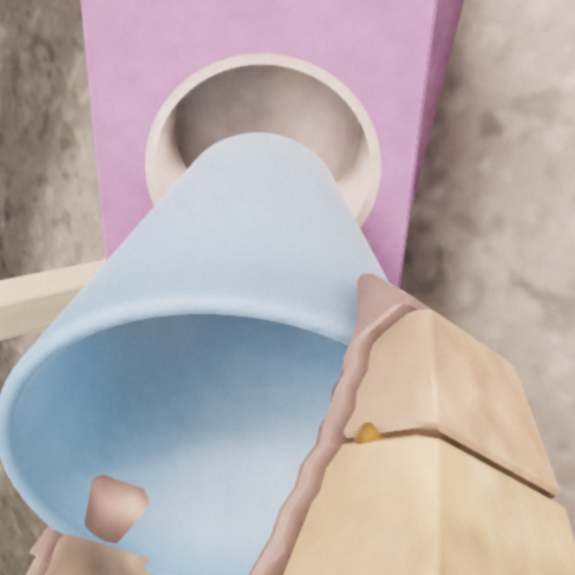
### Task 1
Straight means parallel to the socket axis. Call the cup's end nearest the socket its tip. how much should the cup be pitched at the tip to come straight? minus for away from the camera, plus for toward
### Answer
-9°
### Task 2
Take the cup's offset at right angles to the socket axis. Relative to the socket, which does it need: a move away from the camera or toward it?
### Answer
toward
